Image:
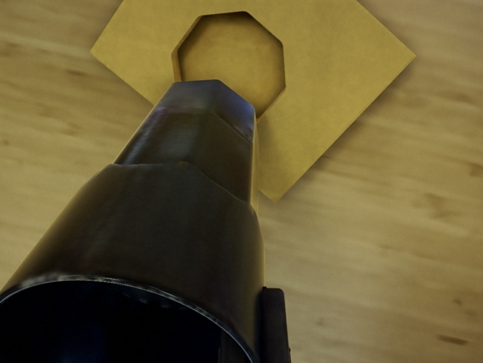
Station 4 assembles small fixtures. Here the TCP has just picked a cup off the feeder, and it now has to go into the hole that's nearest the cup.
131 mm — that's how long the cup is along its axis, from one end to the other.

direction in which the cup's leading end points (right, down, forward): [0.11, -0.60, 0.79]
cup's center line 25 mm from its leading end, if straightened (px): [195, 142]
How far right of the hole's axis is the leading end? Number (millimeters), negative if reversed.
-9.6
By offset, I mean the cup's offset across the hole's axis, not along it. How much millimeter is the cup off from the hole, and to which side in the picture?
9.6 mm to the left
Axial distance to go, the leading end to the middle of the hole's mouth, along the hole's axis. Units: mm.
Can't tell exactly from nearly end-on: roughly 8 to 34 mm. A look from the side would settle it.
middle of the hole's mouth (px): [228, 72]
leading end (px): [205, 127]
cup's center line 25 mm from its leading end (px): [195, 156]
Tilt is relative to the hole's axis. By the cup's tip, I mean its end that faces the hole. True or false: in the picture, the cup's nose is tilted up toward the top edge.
True
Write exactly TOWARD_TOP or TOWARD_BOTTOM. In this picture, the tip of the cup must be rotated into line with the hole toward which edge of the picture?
TOWARD_BOTTOM
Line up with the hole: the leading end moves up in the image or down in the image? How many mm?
24.6 mm up
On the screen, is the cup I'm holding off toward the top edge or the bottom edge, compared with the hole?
bottom
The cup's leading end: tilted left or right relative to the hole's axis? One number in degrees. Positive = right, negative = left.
0
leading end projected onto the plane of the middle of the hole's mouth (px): [210, 120]
